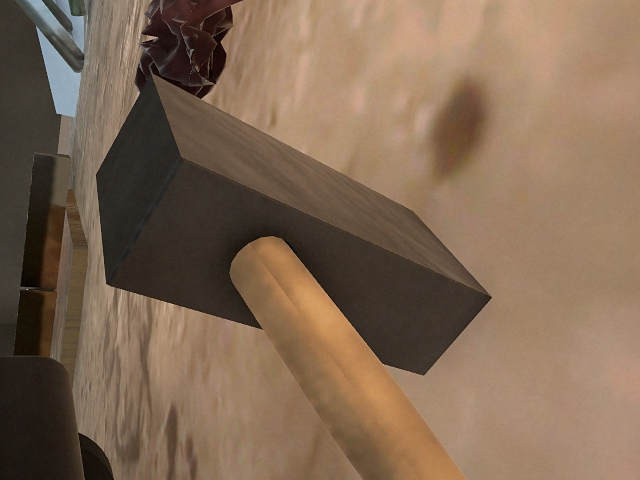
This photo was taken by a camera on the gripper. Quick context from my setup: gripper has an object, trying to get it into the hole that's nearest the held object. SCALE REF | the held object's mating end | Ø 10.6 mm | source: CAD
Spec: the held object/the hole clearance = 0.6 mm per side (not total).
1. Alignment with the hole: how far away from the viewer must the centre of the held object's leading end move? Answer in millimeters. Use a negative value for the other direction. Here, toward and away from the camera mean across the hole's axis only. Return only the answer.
3.2
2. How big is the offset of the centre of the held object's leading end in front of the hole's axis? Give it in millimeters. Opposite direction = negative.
3.2
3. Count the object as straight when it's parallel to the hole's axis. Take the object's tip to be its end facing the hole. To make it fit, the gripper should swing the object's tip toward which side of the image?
Right
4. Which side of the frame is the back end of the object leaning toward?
Right
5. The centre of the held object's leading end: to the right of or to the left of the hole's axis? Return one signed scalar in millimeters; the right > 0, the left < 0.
-0.5
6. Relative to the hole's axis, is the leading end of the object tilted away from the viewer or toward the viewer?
toward
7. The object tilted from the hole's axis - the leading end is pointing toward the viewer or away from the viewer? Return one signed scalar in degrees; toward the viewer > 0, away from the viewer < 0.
9
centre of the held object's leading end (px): (260, 263)
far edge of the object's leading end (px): (268, 282)
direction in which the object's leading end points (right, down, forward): [-0.51, -0.59, 0.63]
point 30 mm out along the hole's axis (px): (327, 402)
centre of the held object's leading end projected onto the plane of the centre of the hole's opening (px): (256, 254)
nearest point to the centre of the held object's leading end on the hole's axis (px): (269, 275)
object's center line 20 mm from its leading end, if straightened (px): (298, 348)
